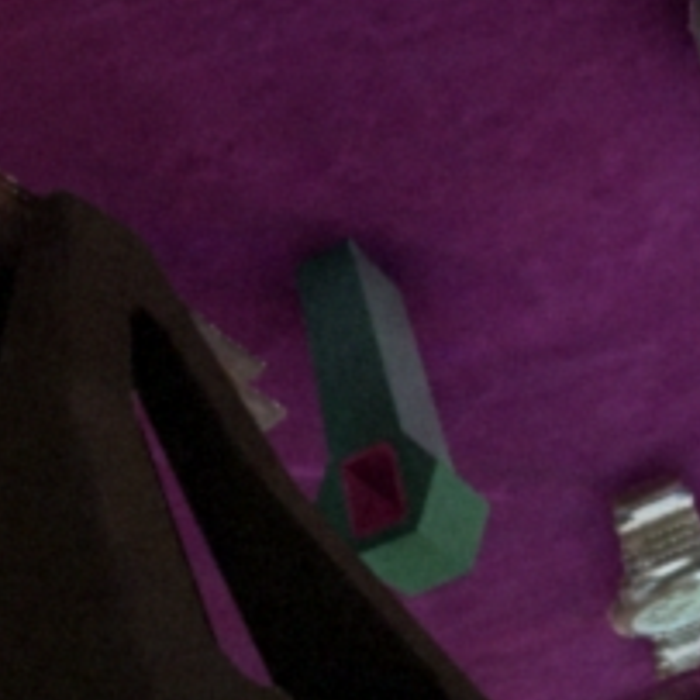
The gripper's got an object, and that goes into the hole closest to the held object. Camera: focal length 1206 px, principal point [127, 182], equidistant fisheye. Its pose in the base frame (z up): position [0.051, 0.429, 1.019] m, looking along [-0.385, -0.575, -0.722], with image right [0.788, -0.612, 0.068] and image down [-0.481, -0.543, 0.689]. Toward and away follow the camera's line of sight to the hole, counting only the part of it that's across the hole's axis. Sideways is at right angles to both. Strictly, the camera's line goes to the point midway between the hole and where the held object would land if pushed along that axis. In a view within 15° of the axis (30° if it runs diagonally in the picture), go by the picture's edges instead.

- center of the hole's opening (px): [372, 488]
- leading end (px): [264, 400]
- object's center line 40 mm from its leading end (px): [56, 258]
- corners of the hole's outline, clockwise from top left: [343, 466], [388, 446], [402, 512], [356, 532]
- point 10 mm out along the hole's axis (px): [338, 462]
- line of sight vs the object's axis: 43°
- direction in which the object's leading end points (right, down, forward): [0.64, 0.50, 0.58]
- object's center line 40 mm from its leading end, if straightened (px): [66, 244]
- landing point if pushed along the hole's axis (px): [359, 475]
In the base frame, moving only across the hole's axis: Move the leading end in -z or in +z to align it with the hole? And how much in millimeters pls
+z, 3.2 mm
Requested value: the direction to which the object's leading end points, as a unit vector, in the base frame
[0.04, -1.00, -0.03]
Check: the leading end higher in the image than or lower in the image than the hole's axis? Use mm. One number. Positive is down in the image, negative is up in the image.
-0.4
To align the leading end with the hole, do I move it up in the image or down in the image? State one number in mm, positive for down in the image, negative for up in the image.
0.4
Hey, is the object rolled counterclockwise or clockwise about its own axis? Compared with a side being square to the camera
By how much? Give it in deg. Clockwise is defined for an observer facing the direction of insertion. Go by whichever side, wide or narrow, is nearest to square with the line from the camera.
clockwise, 26°
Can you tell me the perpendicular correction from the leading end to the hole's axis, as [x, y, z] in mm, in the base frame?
[1.6, 0.0, 3.2]
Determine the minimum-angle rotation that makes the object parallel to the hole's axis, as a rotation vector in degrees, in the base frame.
[-2, 0, -2]
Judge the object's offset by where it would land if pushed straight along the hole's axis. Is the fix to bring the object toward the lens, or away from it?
Toward the lens, 3.5 mm.
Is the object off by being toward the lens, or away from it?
Away from the lens, 3.5 mm.
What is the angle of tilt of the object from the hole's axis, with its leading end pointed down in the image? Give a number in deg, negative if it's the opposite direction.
-3
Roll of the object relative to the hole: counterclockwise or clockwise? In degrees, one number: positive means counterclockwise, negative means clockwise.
11
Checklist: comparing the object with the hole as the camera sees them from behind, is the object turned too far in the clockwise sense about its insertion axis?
No
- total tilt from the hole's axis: 3°
